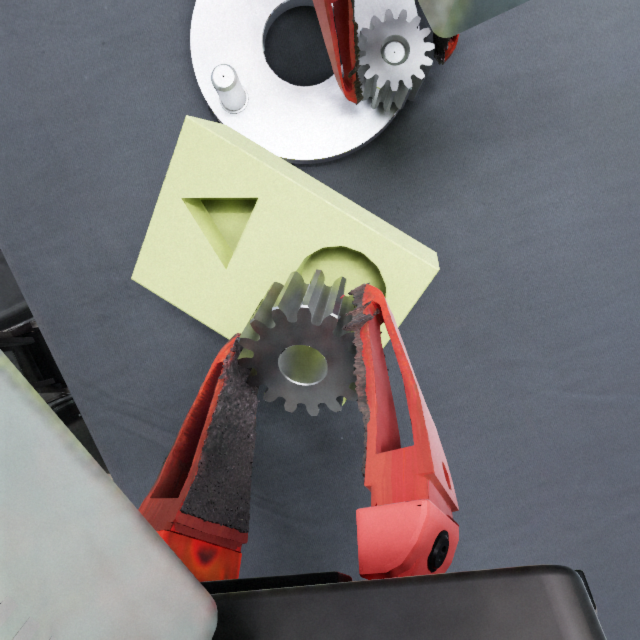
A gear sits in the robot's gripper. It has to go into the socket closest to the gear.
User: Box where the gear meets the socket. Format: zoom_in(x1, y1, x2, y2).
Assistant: zoom_in(210, 180, 440, 410)
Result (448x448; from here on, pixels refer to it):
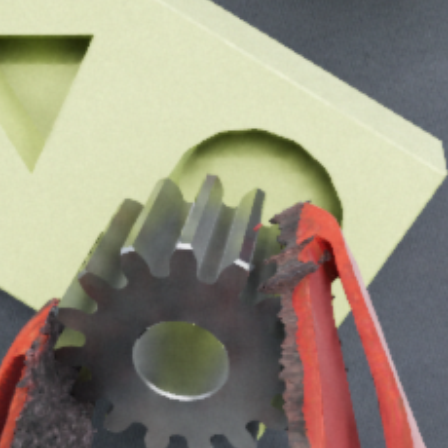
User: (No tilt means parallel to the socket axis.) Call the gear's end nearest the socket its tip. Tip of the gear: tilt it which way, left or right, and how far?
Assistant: 4° to the right
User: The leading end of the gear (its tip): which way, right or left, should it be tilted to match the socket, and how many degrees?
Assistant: Right, 4°
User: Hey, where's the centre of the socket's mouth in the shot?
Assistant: (248, 222)
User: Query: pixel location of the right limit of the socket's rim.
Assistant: (343, 228)
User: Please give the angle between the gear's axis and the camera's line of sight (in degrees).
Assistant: 33°
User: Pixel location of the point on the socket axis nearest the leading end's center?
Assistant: (208, 281)
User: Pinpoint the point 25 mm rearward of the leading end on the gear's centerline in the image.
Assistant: (181, 360)
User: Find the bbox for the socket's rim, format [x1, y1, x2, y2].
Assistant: [159, 128, 342, 308]
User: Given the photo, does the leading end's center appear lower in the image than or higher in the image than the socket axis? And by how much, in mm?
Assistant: higher, 0.5 mm
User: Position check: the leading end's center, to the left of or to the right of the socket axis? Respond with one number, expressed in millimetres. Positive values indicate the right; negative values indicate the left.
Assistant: -0.3
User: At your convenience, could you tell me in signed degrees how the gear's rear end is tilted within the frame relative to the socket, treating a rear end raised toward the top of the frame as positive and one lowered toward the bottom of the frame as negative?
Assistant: -11°
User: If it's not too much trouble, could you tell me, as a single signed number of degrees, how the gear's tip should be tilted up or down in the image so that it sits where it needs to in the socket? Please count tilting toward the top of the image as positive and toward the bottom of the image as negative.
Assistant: -11°
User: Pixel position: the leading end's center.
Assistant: (207, 278)
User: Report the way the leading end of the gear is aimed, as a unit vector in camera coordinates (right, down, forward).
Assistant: [0.16, -0.52, 0.84]
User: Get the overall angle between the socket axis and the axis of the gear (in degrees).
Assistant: 12°
